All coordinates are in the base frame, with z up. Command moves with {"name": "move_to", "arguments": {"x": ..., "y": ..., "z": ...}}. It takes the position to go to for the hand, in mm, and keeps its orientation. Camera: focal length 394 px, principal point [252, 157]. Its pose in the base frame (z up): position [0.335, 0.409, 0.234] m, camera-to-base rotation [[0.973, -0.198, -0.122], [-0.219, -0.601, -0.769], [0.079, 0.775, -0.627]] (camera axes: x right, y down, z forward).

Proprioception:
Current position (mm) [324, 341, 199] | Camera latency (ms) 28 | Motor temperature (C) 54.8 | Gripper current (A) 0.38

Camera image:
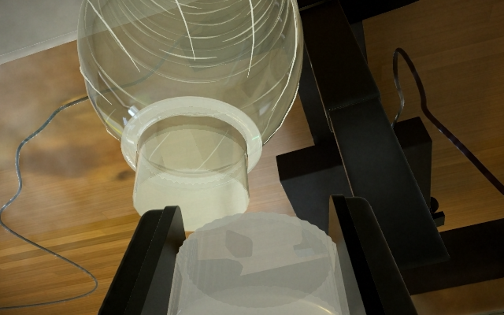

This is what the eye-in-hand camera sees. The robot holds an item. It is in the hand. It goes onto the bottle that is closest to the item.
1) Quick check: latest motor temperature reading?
54.8 C

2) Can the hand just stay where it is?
{"name": "move_to", "arguments": {"x": 324, "y": 341, "z": 199}}
